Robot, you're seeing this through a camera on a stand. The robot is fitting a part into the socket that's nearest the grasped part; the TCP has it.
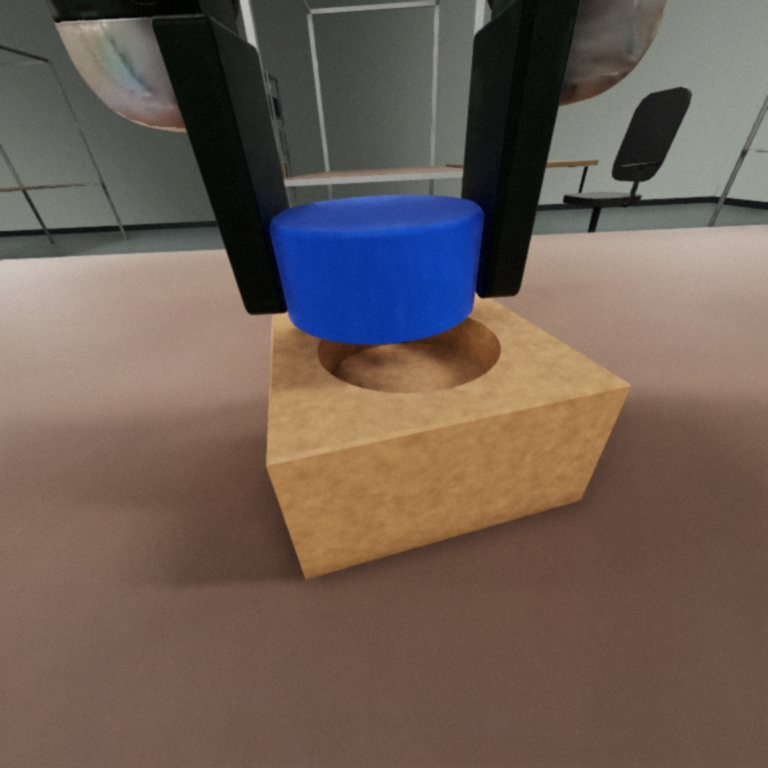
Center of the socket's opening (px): (407, 341)
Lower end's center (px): (380, 299)
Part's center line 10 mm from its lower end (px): (377, 249)
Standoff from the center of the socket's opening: 9 mm
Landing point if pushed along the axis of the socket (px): (382, 337)
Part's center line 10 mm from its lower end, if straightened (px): (377, 249)
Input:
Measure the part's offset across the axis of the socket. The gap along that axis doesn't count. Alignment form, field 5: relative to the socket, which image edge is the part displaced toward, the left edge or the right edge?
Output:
Left edge
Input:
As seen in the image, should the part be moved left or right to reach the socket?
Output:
Right
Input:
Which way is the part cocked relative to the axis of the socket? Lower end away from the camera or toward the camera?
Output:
Away
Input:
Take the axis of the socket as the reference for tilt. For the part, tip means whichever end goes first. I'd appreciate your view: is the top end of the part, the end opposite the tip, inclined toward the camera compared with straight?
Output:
Yes
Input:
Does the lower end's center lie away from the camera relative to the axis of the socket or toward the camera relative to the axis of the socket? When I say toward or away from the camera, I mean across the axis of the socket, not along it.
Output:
Away
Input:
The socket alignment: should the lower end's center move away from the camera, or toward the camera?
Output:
Toward
